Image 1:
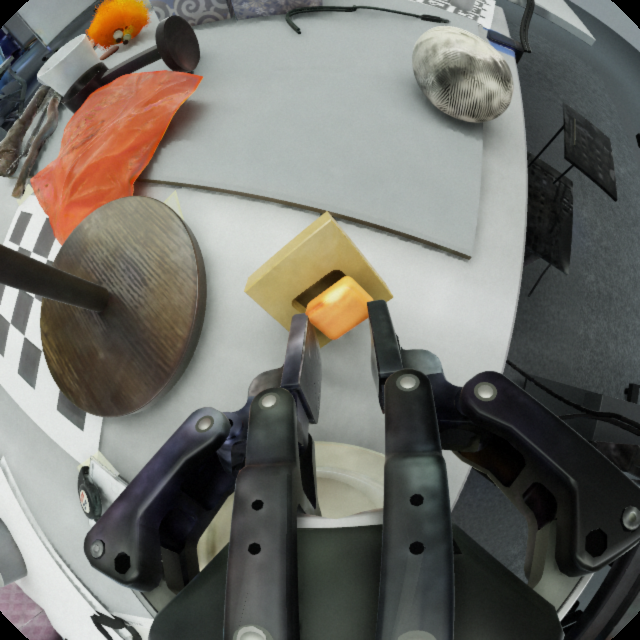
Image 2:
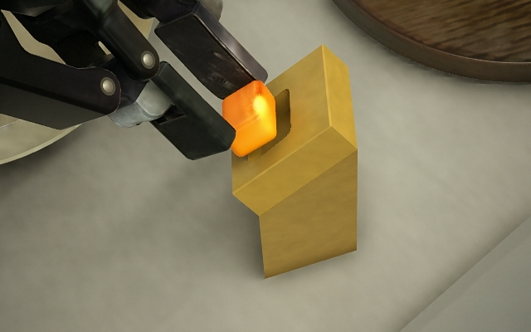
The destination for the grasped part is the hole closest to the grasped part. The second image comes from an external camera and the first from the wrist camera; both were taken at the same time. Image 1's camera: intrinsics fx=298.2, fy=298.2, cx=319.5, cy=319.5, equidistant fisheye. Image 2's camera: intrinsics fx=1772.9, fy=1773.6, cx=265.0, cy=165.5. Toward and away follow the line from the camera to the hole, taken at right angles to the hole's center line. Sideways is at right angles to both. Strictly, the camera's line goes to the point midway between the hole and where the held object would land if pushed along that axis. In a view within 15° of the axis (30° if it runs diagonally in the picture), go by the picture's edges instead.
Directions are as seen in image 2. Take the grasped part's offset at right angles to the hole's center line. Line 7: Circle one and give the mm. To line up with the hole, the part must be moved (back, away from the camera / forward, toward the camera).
Back, away from the camera, 2.4 mm
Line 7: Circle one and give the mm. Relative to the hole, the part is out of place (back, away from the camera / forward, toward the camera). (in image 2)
Forward, toward the camera, 2.4 mm
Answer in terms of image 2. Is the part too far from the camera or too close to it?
Too close to the camera, by 2.4 mm.
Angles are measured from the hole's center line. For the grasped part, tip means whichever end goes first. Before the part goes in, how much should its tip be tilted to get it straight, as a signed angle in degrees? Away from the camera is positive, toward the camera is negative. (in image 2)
-5°
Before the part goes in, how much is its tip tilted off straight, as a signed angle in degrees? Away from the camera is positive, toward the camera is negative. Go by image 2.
+5°
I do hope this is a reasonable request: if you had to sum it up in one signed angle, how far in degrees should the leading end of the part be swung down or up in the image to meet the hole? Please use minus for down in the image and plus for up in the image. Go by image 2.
+8°
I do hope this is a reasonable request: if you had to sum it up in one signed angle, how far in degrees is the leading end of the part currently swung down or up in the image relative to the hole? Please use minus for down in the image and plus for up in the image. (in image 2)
-8°
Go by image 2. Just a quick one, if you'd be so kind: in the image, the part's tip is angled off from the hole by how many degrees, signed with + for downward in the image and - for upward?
+8°
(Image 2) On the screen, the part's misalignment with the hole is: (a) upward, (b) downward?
(b) downward
